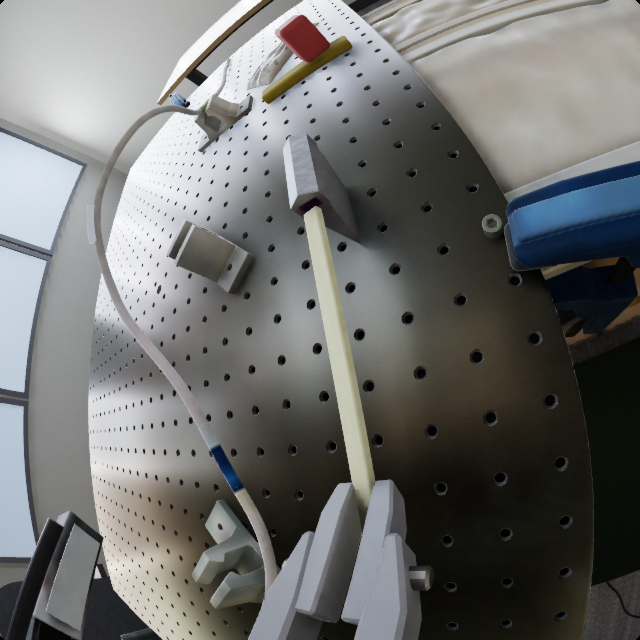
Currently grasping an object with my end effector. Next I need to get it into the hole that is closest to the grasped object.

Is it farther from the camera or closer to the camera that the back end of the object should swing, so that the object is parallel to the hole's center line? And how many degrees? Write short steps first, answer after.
Leading end at (312, 211)
50 mm back along its center line: (334, 324)
If it were straight, that would be at (331, 321)
The difference has a component of 4.3 px farther from the camera
At about 0.96 px/mm, that's 4.3 / 0.96 = 4.5 mm
Its back end leans asin(4.5 / 50) = 5° that way, so its leading end points closer to the camera
So: Closer, 5 degrees

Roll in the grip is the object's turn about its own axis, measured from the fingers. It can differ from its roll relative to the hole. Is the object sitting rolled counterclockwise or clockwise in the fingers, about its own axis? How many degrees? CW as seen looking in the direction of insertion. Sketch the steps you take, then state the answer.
Across its leading end, its midline runs from (305, 215) to (318, 206)
Square in the fingers, that would run from (304, 214) to (320, 207)
So it's rolled about 14° counterclockwise
So: Counterclockwise, 14 degrees

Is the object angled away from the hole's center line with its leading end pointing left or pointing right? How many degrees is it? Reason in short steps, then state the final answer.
Leading end at (312, 211)
50 mm back along its center line: (334, 324)
If it were straight, that would be at (331, 321)
The difference has a component of 2.4 px right
At about 2.84 px/mm, that's 2.4 / 2.84 = 0.8 mm
Its back end leans asin(0.8 / 50) = 1° that way, so its leading end points left
So: Left, 1 degree

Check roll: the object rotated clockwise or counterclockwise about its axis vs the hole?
Counterclockwise
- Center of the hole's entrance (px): (310, 205)
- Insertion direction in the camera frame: [-0.15, -0.92, 0.35]
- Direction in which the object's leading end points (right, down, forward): [-0.17, -0.95, 0.27]
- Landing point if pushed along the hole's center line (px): (311, 206)
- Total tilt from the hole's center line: 5 degrees
